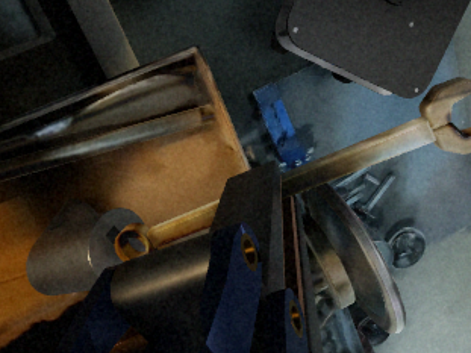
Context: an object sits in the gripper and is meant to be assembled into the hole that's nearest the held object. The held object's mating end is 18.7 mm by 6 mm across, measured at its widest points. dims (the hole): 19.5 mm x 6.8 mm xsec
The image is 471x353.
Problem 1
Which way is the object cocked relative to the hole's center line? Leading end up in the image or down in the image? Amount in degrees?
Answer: 6° down
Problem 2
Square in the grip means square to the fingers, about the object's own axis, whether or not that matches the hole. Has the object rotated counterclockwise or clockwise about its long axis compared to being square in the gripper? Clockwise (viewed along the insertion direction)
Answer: Clockwise
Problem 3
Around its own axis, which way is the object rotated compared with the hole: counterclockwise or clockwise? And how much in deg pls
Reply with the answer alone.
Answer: 9° clockwise
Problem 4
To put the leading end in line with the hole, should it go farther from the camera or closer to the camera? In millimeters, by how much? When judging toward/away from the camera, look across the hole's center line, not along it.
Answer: 5.9 mm farther
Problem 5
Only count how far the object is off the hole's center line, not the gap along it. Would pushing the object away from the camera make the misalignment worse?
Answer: No
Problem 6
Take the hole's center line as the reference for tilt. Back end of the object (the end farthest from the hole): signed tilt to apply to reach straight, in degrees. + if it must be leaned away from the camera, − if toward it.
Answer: -9°
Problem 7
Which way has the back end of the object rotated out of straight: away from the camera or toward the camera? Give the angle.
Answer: Away from the camera, 9°
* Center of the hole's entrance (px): (121, 244)
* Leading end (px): (121, 251)
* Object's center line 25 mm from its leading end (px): (163, 233)
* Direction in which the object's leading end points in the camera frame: [-0.86, 0.43, 0.28]
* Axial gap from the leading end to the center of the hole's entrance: 6.5 mm
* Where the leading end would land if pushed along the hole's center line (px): (112, 253)
